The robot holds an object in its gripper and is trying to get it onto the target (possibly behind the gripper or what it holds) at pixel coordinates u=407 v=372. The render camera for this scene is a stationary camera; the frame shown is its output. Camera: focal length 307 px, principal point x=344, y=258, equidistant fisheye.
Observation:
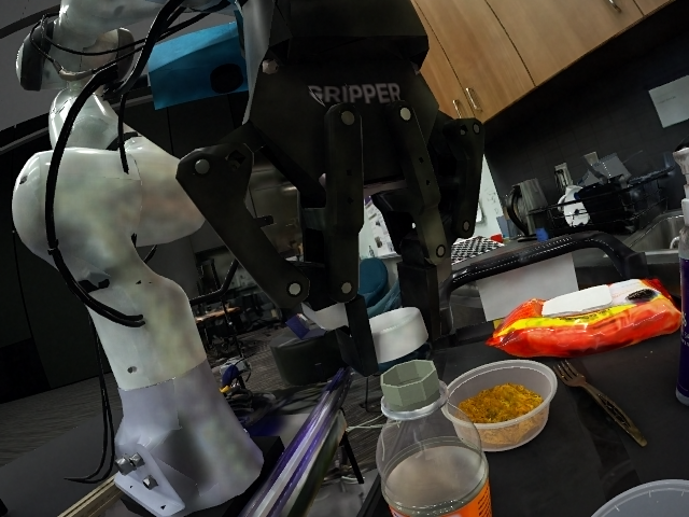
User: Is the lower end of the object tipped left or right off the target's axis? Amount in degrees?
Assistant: right, 4°
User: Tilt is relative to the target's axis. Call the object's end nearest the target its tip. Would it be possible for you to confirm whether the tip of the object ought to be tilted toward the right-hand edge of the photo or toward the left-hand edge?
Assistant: It ought to be tilted toward the left-hand edge.
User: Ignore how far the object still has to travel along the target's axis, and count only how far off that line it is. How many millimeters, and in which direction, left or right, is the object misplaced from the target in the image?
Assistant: 3.2 mm, left
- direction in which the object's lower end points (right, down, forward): [0.35, 0.93, -0.01]
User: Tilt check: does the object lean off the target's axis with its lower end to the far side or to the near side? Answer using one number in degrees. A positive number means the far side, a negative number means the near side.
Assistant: -1
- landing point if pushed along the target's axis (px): x=401, y=375
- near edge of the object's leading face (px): x=396, y=359
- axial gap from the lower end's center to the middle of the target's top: 15.5 mm
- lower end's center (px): x=393, y=347
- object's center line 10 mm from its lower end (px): x=386, y=327
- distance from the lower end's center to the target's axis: 3.4 mm
